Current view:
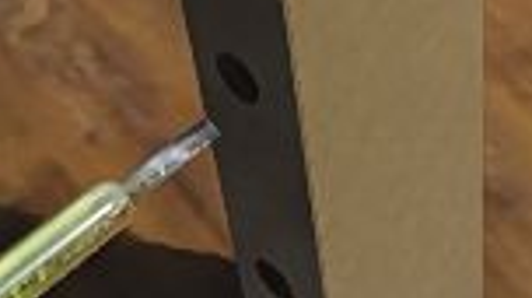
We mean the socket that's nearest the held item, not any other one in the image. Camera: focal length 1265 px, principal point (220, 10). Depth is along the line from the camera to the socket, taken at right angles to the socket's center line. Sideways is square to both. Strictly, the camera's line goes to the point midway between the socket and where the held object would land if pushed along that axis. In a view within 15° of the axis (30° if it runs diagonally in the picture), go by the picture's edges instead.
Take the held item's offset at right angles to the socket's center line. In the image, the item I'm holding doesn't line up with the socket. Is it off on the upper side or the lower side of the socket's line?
lower
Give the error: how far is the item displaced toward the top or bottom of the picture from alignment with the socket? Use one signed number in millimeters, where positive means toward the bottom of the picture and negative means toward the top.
+3 mm
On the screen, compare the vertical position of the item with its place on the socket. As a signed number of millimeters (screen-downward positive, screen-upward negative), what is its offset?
+3 mm
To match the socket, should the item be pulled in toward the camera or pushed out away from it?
Pulled in
